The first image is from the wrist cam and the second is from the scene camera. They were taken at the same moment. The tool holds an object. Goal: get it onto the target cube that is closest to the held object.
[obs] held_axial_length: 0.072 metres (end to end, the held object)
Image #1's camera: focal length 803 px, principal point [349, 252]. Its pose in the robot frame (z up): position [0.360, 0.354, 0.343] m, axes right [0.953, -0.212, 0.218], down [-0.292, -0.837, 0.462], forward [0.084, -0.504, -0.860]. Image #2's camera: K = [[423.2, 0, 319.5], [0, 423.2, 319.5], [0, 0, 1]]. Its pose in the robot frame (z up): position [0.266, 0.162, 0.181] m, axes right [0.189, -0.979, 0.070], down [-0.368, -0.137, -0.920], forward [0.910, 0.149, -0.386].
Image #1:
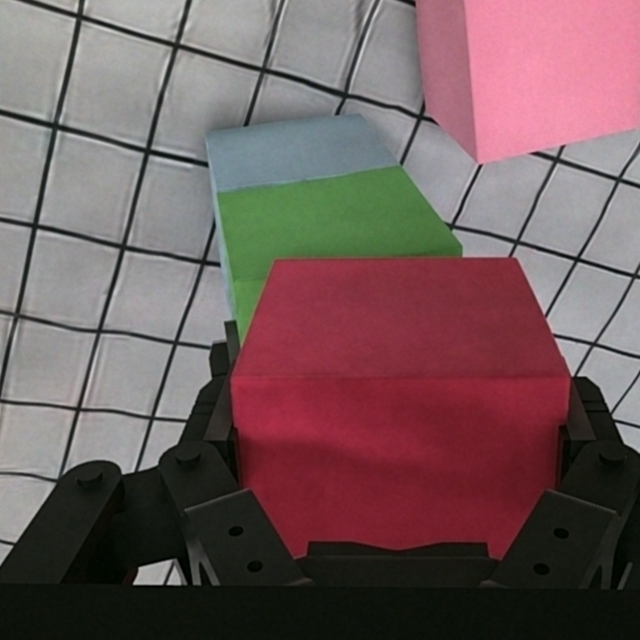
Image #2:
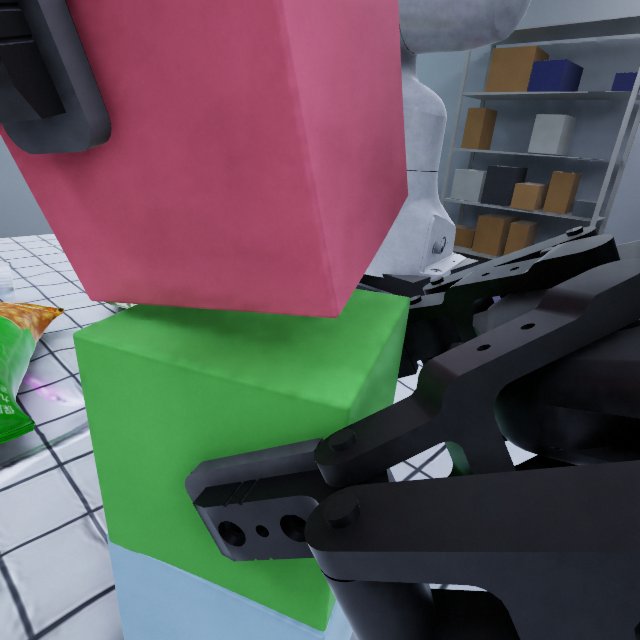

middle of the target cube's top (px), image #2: [270, 310]

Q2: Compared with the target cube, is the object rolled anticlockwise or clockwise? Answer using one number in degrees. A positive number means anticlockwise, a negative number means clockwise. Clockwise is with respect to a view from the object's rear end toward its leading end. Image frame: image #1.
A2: -2

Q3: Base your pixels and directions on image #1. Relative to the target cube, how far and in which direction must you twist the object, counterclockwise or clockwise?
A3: Twist it 2° counterclockwise.
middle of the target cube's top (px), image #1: [356, 356]
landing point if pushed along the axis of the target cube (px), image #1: [382, 335]
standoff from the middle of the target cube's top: 16.4 mm

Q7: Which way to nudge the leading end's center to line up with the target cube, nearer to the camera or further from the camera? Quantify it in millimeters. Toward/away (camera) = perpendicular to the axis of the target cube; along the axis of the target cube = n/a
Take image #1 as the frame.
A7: further, 3.4 mm

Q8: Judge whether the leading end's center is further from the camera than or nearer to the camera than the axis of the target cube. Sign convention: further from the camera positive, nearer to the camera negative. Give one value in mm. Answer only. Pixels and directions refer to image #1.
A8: -3.4
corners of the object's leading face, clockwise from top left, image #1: [274, 257], [517, 254], [508, 465], [287, 464]
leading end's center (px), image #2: [265, 244]
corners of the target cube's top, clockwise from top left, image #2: [67, 331], [231, 263], [412, 295], [350, 407]
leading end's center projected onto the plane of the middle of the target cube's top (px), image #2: [264, 297]

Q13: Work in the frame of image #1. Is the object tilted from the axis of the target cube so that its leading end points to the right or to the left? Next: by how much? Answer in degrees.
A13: right, 12°

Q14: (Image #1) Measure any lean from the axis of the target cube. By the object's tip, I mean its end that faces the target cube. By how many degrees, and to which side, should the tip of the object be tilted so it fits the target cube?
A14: 12° to the left
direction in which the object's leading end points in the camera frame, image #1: [0.05, -0.34, 0.94]

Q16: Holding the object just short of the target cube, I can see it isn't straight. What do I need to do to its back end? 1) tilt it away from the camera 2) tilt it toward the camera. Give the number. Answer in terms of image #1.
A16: 1

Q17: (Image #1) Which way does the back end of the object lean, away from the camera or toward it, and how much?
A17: Toward the camera, 14 degrees.
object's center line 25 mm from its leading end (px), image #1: [396, 408]

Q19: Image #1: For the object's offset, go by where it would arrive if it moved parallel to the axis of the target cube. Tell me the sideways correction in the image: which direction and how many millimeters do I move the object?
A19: Left, 10.1 mm

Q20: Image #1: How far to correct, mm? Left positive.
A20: 10.1 mm
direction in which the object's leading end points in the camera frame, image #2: [0.18, 0.82, 0.54]
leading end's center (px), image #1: [395, 365]

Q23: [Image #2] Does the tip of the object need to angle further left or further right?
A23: Further left
